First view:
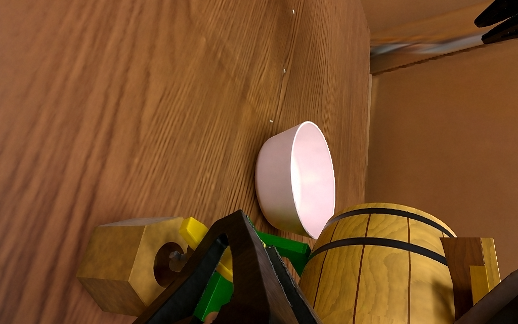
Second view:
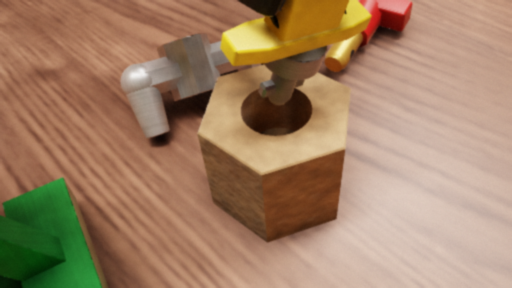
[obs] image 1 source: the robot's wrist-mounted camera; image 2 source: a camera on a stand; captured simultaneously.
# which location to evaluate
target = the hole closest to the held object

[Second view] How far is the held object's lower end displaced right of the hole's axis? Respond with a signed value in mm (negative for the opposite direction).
0
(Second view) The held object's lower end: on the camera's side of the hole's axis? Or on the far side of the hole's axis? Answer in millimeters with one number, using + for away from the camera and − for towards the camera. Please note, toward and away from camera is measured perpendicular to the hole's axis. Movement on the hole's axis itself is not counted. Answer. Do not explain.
+1
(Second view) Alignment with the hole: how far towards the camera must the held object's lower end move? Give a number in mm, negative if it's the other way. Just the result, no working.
+1
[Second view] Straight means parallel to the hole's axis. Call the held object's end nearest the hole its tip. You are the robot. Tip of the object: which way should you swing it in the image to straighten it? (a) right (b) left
a
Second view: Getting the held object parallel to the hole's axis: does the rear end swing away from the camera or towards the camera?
away
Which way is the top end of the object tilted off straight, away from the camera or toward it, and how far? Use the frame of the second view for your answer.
Toward the camera, 5 degrees
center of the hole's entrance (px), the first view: (170, 264)
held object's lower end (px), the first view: (172, 265)
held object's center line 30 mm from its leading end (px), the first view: (217, 251)
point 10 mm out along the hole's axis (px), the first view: (184, 265)
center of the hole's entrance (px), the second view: (276, 109)
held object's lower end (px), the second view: (277, 98)
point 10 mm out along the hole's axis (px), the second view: (275, 86)
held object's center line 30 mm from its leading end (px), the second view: (300, 26)
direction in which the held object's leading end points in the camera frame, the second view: [-0.18, 0.58, 0.79]
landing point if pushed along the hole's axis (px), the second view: (277, 105)
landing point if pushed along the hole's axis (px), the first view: (168, 265)
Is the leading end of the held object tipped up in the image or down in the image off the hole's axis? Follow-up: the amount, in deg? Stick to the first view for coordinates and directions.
down, 14°
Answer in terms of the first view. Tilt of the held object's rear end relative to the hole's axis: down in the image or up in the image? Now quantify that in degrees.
up, 14°
